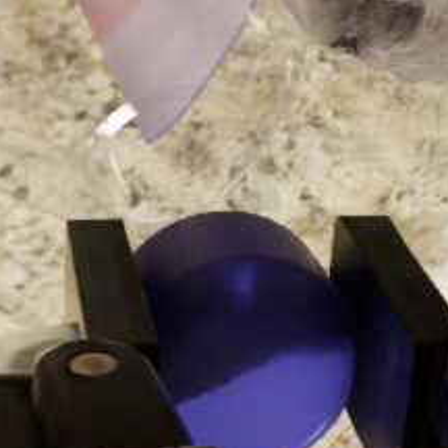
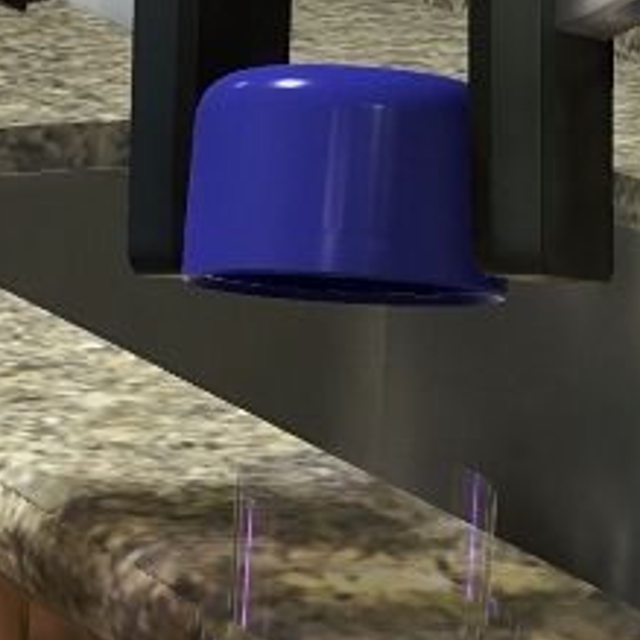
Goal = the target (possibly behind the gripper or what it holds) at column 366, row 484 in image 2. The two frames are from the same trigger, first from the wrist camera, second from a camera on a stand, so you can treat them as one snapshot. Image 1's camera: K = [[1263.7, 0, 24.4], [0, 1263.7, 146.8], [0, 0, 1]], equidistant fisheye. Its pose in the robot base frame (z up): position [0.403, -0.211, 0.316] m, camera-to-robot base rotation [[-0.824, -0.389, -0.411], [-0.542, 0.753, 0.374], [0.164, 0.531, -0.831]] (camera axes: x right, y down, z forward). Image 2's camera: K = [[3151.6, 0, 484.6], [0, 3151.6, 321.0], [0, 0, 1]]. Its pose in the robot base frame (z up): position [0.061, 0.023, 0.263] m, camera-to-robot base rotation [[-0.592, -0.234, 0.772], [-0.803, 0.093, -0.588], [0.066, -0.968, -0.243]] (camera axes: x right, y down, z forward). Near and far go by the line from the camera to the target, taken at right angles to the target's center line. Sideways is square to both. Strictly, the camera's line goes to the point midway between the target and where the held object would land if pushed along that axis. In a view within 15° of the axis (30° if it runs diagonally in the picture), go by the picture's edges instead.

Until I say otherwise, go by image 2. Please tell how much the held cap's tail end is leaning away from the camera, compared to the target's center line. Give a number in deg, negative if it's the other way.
+18
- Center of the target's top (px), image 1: (201, 227)
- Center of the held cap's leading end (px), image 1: (218, 317)
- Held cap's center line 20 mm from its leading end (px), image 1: (247, 381)
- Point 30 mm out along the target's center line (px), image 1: (263, 361)
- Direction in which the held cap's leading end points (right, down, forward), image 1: [-0.04, -0.27, 0.96]
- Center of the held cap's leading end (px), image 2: (345, 291)
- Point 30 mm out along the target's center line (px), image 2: (384, 183)
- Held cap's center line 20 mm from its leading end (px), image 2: (357, 84)
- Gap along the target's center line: 19.2 mm
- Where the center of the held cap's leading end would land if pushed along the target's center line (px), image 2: (334, 482)
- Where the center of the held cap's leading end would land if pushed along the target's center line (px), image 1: (181, 235)

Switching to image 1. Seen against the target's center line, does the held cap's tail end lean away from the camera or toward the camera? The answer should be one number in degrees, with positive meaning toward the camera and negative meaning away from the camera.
+18

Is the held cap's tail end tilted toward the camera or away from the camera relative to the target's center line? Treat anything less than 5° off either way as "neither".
Toward

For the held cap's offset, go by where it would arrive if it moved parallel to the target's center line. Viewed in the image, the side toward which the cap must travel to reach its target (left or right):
Right

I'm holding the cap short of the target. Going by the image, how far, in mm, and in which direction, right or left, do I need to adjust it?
3.1 mm, right
